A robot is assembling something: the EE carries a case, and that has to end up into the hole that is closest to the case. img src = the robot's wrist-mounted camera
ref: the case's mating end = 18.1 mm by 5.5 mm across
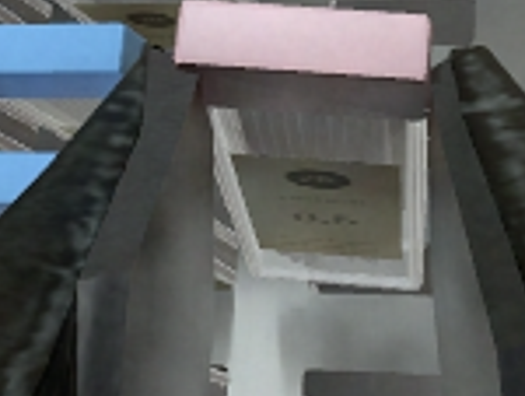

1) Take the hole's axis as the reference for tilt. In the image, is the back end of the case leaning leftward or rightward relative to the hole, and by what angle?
Rightward, 13°

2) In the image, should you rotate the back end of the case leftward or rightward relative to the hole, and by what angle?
Leftward, 13°

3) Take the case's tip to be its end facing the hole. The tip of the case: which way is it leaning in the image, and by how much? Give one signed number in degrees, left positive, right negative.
13°

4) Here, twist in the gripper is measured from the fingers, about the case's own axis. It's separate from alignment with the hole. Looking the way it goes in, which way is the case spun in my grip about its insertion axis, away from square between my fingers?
Clockwise

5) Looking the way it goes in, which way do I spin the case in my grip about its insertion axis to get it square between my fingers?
Counterclockwise

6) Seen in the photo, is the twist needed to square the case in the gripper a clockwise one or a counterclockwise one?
It's a counterclockwise twist.

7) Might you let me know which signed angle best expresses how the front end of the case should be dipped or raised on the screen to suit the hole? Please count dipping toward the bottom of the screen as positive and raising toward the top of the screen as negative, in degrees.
-2°

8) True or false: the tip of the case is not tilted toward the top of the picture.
True

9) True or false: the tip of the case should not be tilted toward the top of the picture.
False

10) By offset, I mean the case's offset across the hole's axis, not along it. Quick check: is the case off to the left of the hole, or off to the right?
It's off to the left.
